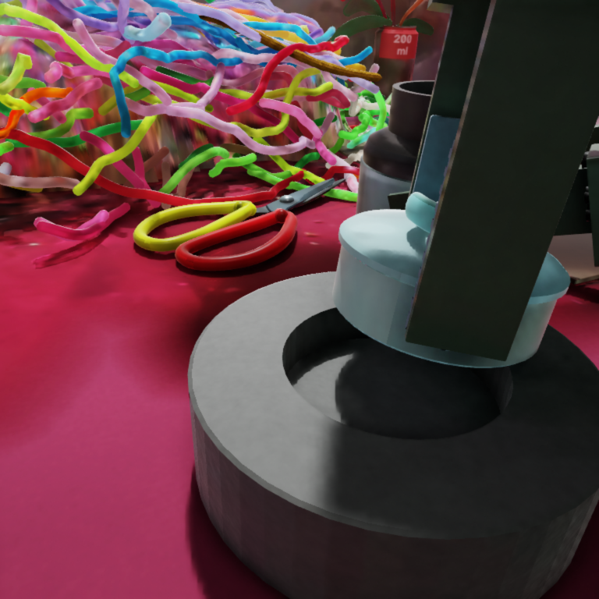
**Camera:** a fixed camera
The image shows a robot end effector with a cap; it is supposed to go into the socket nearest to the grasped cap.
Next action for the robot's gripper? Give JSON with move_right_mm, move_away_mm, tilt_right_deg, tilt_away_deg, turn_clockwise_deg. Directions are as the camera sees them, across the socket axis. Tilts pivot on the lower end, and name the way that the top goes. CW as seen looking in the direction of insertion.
{"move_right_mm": -8.8, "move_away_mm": -18.1, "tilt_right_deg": -5, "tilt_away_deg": -6, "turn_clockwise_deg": 0}
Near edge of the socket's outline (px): (378, 435)
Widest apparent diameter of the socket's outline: 233 px
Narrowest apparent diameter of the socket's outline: 132 px
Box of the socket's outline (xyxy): [282, 303, 513, 439]
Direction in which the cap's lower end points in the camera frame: [-0.15, 0.90, 0.42]
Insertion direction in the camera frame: [-0.03, 0.87, 0.49]
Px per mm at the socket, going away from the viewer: 1.9
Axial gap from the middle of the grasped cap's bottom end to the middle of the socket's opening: 6.9 mm
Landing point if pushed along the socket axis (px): (428, 332)
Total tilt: 8°
